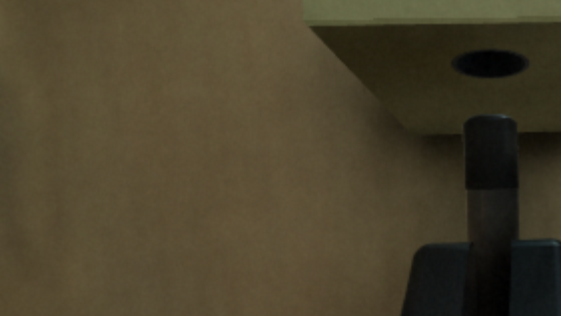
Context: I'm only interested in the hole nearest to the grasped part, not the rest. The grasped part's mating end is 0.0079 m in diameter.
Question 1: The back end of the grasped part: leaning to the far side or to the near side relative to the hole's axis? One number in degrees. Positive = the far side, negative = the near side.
8

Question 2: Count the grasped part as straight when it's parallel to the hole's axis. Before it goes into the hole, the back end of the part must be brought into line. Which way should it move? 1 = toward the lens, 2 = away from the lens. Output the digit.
1

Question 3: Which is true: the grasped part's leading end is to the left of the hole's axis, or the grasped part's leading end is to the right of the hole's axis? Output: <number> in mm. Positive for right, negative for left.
0

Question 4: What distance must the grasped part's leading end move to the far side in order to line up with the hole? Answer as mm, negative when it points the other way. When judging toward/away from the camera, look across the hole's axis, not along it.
3
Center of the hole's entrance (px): (490, 65)
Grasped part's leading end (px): (489, 116)
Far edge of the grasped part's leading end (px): (489, 120)
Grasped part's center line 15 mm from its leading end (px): (493, 219)
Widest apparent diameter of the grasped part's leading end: 55 px
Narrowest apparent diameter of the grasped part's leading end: 7 px
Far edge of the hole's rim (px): (491, 77)
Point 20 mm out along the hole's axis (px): (495, 194)

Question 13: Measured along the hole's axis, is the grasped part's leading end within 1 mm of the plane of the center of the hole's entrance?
No
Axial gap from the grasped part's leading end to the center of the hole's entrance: 9 mm
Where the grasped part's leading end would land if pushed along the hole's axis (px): (487, 56)
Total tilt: 8°
